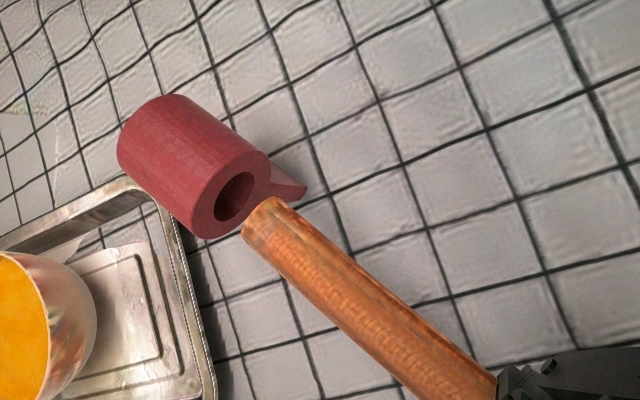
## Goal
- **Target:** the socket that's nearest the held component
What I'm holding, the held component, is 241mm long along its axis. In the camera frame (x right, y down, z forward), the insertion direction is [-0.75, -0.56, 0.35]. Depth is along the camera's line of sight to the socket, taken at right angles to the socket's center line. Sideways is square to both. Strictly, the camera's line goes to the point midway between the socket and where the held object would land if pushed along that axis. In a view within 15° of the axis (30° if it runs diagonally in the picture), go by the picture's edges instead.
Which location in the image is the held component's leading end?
x=257, y=216
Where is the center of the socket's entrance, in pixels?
x=234, y=197
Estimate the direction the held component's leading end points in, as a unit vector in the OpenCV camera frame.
[-0.76, -0.61, 0.25]
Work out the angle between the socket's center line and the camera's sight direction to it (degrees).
61
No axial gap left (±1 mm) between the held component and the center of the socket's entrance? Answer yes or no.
no
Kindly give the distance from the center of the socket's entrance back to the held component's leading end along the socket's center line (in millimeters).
16
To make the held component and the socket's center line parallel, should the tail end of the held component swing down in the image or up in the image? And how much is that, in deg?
1 deg up
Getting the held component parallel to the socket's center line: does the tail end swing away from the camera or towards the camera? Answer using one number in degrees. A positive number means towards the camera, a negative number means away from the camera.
+6
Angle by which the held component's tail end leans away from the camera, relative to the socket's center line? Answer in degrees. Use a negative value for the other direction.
+6
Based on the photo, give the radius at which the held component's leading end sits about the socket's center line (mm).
0
